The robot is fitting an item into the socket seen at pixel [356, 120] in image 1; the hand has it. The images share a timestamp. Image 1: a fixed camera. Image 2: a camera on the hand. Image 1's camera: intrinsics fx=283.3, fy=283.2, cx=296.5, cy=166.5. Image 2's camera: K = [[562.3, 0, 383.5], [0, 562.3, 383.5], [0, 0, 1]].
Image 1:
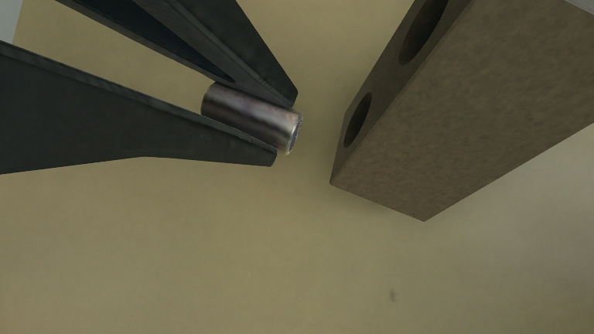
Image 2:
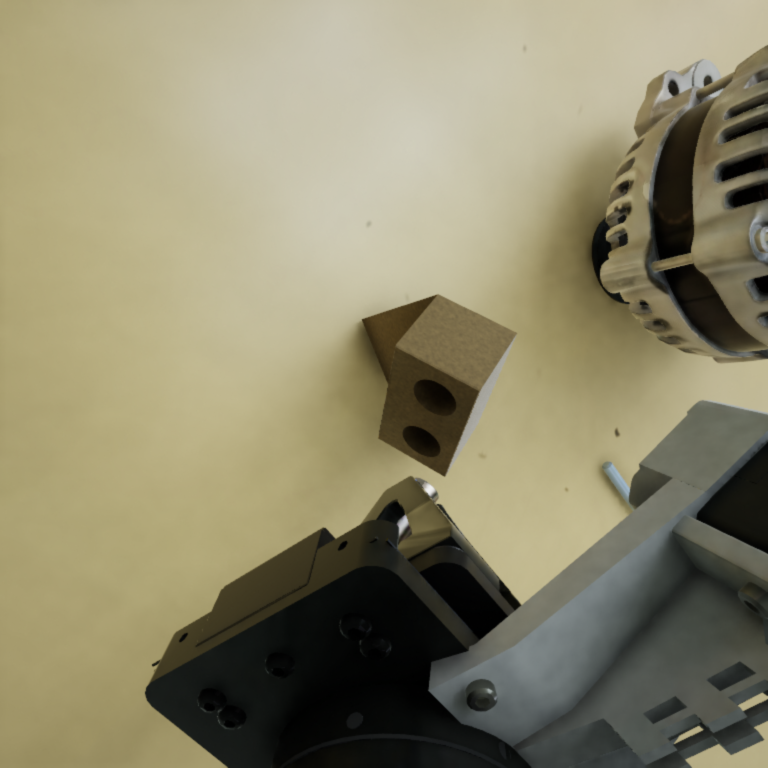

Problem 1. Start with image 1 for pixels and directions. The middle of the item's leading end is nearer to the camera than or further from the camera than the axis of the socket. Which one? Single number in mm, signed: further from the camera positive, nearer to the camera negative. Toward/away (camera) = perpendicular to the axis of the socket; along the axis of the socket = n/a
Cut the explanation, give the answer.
-6

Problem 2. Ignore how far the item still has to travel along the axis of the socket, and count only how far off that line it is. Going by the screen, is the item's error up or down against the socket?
The error is down on the screen.

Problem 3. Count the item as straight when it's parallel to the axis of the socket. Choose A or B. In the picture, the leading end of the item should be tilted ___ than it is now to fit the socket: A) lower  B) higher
A

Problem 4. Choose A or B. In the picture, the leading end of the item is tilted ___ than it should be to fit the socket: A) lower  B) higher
B

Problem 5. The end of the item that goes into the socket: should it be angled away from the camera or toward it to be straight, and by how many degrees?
Away from the camera, 9°

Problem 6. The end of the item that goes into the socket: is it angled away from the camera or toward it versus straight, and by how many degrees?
Toward the camera, 9°
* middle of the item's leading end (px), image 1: [295, 134]
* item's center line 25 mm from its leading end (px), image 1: [211, 101]
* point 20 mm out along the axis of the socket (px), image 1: [292, 93]
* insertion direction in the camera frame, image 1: [0.93, 0.37, 0.09]
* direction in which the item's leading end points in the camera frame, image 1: [0.93, 0.37, -0.07]
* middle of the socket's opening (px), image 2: [421, 441]
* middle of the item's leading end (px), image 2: [426, 487]
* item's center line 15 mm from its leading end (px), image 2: [403, 518]
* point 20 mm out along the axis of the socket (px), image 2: [395, 478]
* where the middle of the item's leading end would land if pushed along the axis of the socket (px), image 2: [443, 459]
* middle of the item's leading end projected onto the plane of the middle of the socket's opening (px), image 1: [346, 155]

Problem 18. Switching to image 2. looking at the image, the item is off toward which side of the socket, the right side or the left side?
the right side
